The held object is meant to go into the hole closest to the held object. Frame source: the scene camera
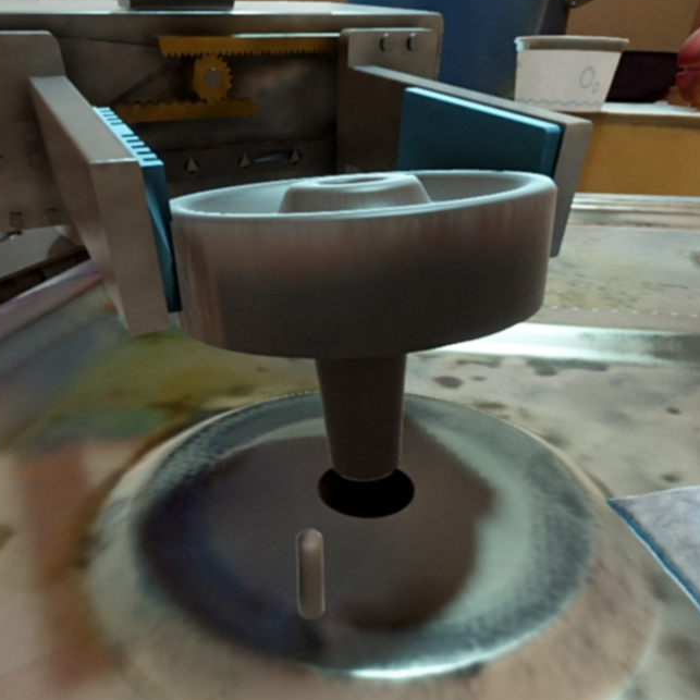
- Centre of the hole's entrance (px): (365, 487)
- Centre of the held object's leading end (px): (365, 464)
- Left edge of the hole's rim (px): (316, 485)
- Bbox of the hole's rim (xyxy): [317, 460, 414, 518]
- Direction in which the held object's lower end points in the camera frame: [0.06, 0.86, 0.51]
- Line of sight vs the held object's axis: 60°
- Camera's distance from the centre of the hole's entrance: 12.5 cm
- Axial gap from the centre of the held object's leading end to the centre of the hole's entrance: 6.3 mm
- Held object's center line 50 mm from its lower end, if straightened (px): (376, 206)
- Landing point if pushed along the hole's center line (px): (364, 488)
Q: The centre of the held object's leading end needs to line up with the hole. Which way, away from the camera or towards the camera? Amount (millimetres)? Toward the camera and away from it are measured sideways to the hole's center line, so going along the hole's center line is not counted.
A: Away, 0.4 mm
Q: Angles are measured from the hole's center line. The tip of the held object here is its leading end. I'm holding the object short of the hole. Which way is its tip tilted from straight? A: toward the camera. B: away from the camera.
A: A
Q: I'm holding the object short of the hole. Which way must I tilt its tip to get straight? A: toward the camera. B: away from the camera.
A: B
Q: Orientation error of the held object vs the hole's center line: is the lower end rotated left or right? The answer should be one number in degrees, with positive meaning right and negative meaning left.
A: 4
